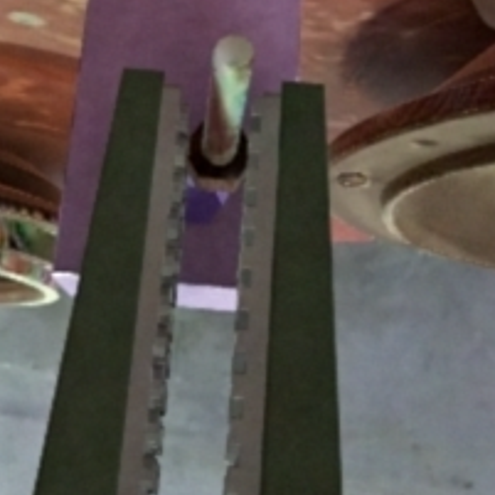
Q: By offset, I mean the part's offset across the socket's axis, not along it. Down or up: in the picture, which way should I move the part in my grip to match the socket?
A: up
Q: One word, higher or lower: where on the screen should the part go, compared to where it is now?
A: higher
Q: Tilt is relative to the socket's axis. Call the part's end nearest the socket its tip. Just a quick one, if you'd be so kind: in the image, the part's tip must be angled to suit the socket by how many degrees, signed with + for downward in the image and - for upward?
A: -10°
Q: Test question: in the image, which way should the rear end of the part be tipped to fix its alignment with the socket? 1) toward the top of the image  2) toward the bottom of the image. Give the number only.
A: 2
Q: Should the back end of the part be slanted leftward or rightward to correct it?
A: It should be slanted leftward.
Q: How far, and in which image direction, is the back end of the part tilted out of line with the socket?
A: 3° to the right
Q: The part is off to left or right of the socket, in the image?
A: Right
